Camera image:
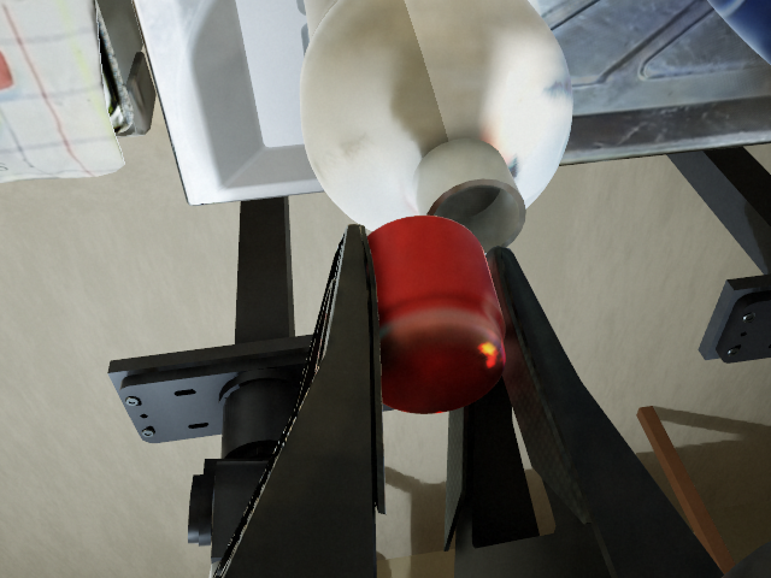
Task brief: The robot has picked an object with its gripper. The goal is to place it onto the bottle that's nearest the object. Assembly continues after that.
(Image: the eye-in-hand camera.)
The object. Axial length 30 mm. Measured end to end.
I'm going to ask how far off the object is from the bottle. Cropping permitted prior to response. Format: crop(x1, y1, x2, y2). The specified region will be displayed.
crop(280, 140, 610, 470)
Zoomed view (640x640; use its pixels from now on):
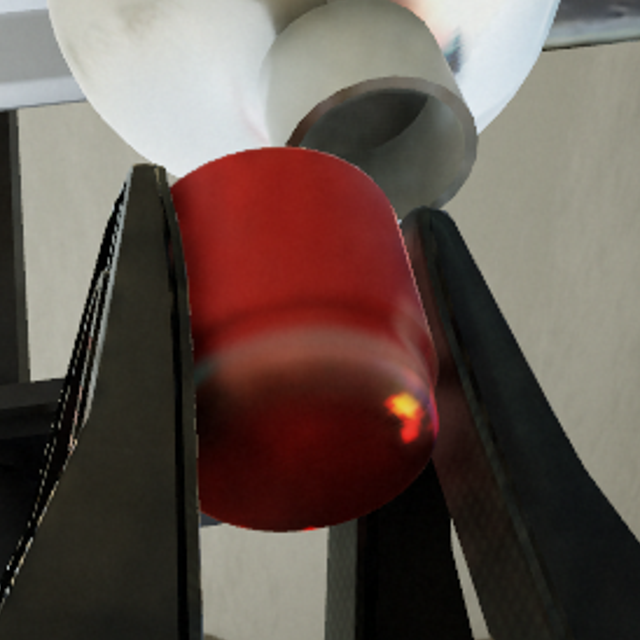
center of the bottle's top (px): (379, 161)
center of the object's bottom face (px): (265, 243)
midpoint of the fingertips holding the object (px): (271, 226)
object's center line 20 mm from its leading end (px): (290, 381)
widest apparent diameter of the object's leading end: 261 px
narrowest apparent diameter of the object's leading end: 192 px
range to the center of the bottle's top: 14.7 cm

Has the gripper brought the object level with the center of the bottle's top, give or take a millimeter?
no
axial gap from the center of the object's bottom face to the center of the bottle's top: 8.3 mm
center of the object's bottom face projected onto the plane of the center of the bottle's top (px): (253, 195)
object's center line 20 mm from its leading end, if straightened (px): (299, 378)

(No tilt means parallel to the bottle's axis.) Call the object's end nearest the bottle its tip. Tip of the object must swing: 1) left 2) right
1
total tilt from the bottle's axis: 3 degrees
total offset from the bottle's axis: 14.5 mm
